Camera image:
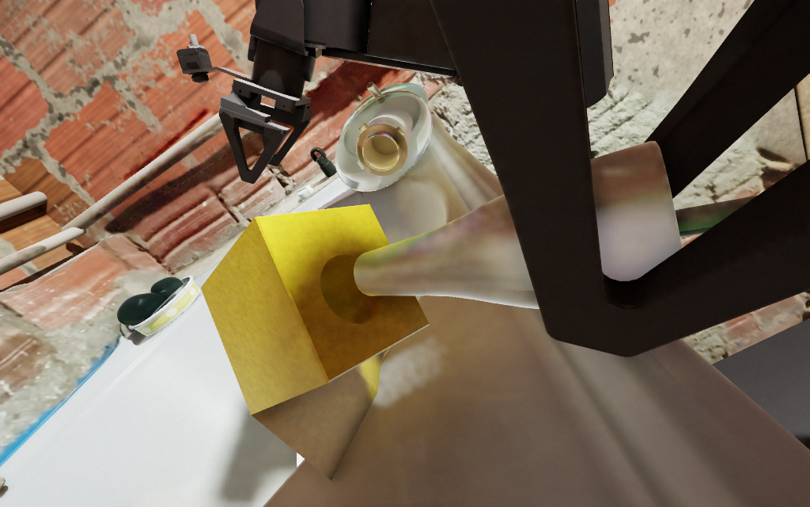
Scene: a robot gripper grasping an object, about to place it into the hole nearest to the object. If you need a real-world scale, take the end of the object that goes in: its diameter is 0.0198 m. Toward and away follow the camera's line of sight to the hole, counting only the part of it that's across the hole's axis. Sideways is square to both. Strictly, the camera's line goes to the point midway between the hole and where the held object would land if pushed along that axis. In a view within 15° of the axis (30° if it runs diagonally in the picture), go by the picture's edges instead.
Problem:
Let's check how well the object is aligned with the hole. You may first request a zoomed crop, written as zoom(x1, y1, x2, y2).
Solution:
zoom(100, 0, 600, 500)
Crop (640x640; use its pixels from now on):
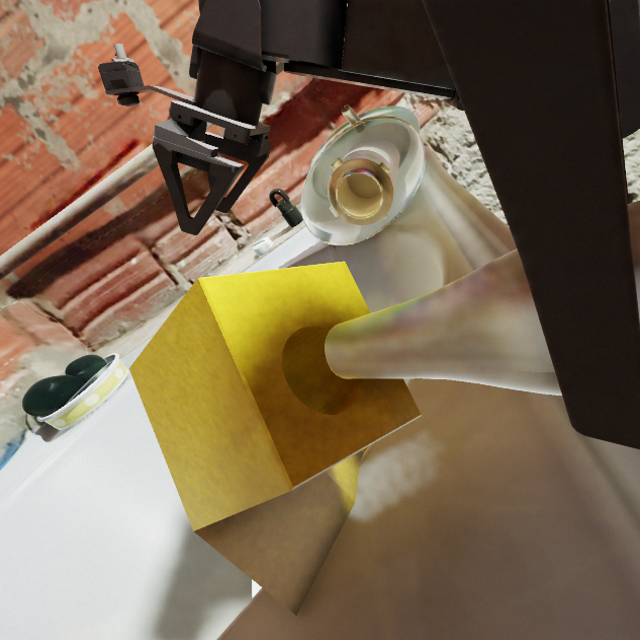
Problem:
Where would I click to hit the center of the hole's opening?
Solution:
(324, 368)
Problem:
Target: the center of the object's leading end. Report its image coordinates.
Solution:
(342, 351)
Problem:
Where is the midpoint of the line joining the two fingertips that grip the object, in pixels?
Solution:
(620, 362)
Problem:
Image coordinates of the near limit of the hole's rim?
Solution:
(292, 391)
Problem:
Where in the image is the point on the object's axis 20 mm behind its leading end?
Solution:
(420, 338)
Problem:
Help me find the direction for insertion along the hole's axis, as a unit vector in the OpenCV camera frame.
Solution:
[-0.64, 0.43, 0.63]
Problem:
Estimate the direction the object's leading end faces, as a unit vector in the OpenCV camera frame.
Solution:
[-0.82, 0.16, 0.56]
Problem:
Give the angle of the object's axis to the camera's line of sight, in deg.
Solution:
50
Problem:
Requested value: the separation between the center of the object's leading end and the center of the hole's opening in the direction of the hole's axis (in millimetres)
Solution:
5
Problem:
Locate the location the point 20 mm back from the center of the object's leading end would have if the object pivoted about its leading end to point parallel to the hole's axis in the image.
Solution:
(402, 309)
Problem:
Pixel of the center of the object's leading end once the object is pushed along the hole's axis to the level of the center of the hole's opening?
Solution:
(330, 359)
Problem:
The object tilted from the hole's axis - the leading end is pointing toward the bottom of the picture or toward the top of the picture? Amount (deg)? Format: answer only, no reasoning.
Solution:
19 deg up
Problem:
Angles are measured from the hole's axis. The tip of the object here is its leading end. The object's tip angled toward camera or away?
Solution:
toward
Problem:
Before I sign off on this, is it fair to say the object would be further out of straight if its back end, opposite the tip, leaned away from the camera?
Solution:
Yes
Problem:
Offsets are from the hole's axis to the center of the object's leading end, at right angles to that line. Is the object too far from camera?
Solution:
Yes
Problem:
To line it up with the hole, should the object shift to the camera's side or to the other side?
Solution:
the camera's side
